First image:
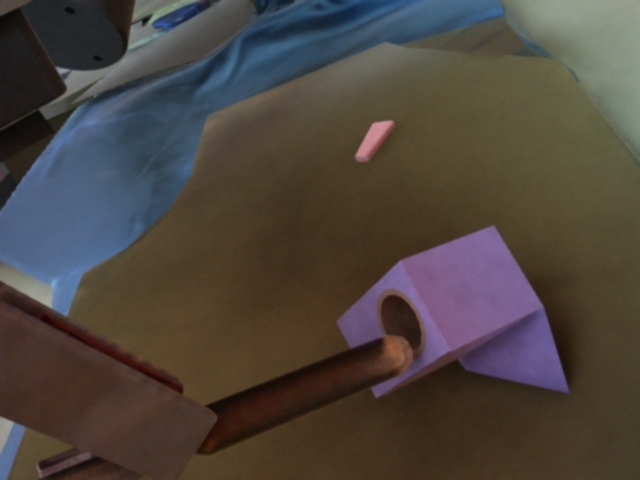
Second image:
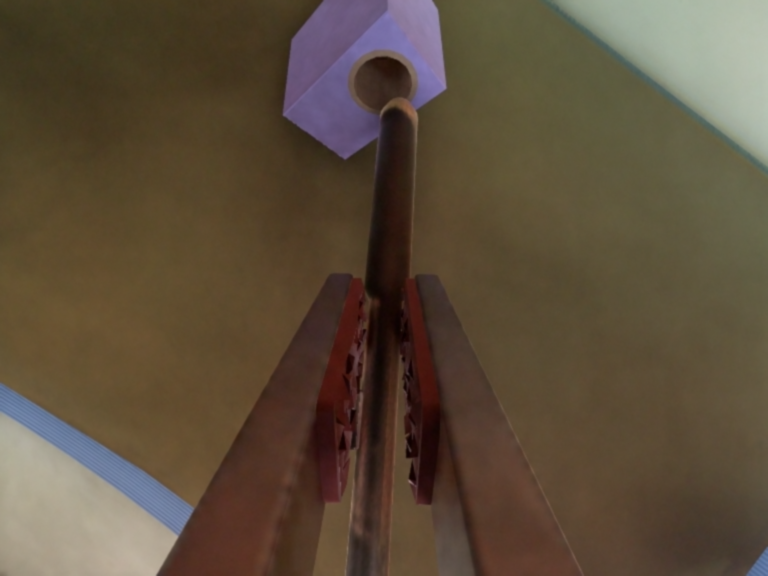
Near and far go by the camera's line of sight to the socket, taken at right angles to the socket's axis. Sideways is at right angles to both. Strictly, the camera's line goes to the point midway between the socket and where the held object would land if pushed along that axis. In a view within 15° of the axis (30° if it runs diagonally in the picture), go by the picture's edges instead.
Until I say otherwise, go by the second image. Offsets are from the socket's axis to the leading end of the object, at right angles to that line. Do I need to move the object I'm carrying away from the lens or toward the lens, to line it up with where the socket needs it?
I need to move it toward the lens.

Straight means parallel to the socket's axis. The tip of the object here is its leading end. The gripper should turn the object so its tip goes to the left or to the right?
So the tip goes to the left.

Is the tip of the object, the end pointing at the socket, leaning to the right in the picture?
Yes

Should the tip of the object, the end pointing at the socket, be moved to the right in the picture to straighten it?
No

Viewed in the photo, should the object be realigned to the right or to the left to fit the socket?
Left

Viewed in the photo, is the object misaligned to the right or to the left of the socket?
Right
